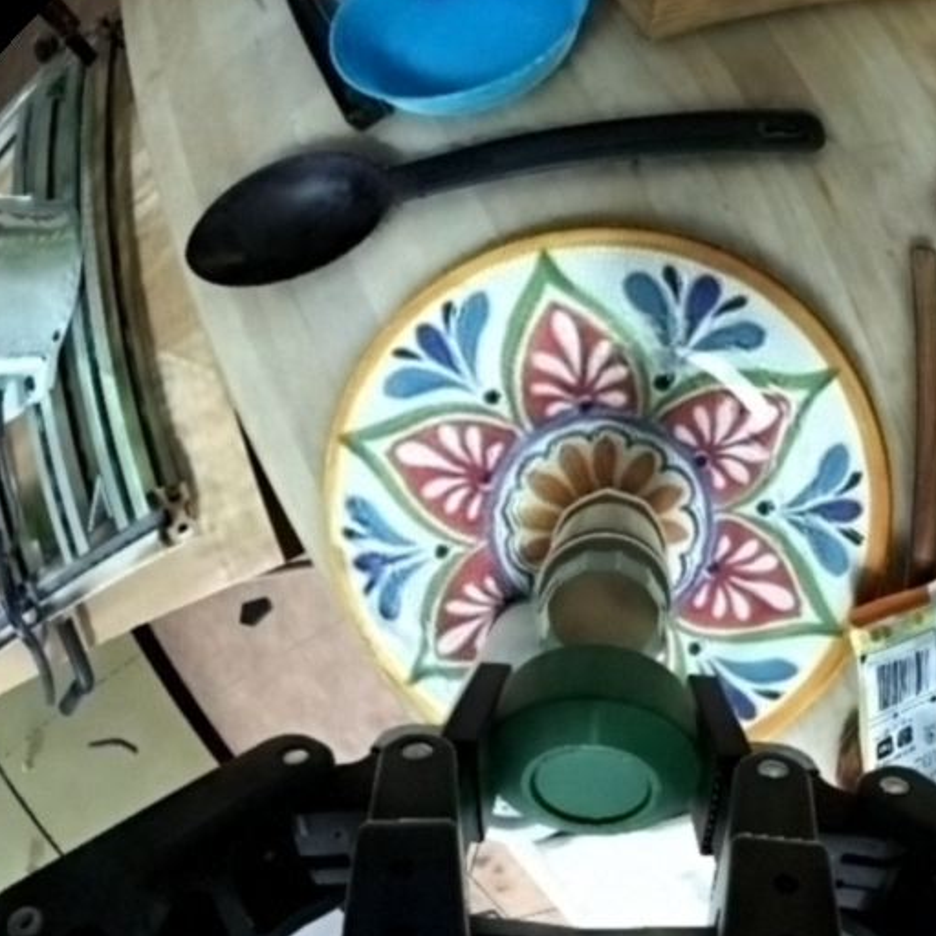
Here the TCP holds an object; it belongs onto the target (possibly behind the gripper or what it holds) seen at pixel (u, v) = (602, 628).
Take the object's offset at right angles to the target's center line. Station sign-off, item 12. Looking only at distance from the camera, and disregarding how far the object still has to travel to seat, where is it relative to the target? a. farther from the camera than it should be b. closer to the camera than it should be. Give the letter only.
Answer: a
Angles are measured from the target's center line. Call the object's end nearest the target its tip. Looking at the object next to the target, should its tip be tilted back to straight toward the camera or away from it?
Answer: Its tip should be tilted back away from the camera.
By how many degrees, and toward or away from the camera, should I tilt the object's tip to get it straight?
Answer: 13 degrees, away from the camera.
